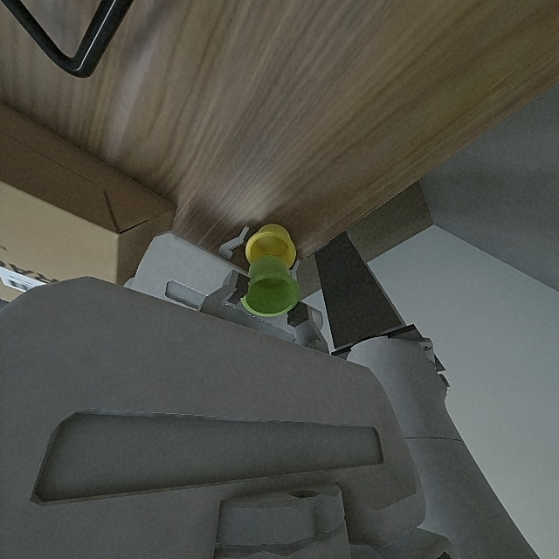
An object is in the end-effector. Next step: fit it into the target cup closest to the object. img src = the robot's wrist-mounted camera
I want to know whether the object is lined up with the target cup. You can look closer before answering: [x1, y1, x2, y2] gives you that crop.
[210, 210, 310, 310]
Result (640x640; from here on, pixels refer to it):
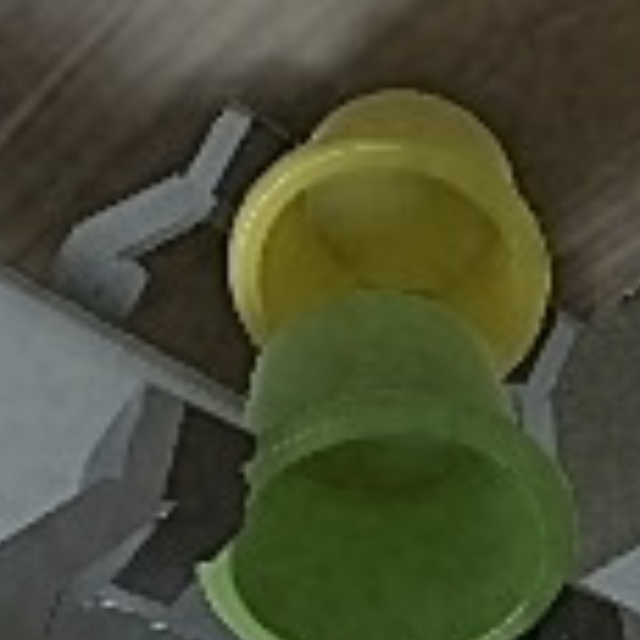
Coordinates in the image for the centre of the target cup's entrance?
x=387, y=289
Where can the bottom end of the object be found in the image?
x=375, y=397
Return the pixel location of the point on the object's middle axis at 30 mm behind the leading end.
x=387, y=523
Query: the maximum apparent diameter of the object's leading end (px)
249 px
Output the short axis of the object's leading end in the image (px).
202 px
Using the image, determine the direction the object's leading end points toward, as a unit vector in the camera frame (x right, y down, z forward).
[-0.10, -0.61, 0.78]
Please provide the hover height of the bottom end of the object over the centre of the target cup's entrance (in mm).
21.2 mm
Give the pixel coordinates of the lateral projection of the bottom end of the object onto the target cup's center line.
x=374, y=359
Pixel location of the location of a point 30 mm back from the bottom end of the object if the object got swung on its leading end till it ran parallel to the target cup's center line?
x=352, y=526
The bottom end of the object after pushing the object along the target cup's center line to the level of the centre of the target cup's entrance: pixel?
x=388, y=325
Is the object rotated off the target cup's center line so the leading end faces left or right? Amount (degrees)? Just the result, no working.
left, 8.7°
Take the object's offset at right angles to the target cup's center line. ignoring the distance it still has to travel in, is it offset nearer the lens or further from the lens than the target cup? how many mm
further from the lens, 7.1 mm
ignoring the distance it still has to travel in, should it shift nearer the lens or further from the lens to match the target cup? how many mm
nearer the lens, 7.1 mm
